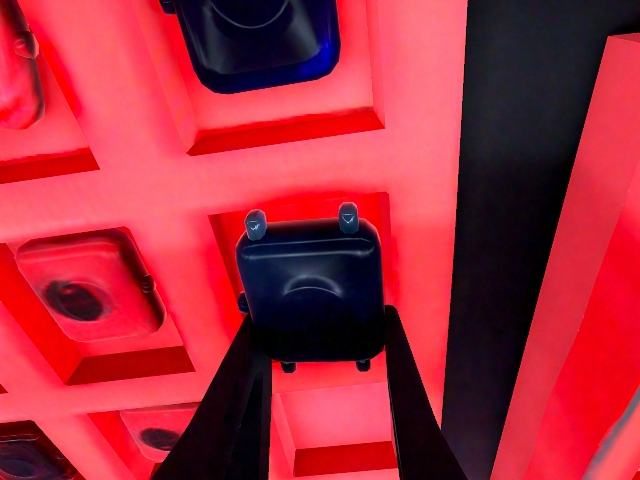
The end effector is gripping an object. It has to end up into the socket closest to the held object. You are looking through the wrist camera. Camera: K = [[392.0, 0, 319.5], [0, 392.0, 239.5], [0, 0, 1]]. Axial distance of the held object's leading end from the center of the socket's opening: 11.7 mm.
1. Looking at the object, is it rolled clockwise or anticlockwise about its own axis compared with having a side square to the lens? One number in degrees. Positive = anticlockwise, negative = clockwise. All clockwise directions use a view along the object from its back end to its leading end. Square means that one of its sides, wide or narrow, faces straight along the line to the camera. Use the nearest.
14

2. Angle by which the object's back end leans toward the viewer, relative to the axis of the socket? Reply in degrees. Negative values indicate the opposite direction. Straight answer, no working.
2

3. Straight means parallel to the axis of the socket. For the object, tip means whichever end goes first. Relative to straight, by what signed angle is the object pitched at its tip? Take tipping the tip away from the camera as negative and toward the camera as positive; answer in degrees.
-2°

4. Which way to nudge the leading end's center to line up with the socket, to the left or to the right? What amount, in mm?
1 mm left

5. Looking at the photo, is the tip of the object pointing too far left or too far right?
It's pointing too far right.

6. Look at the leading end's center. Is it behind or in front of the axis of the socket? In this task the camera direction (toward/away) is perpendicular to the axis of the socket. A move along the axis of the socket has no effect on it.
In front

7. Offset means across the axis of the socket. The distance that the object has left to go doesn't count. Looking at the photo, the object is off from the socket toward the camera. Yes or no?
Yes
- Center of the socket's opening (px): (313, 290)
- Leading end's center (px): (316, 286)
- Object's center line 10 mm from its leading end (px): (312, 312)
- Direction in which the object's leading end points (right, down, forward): [0.08, -0.52, 0.85]
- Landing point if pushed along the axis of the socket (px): (316, 260)
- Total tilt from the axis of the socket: 6°
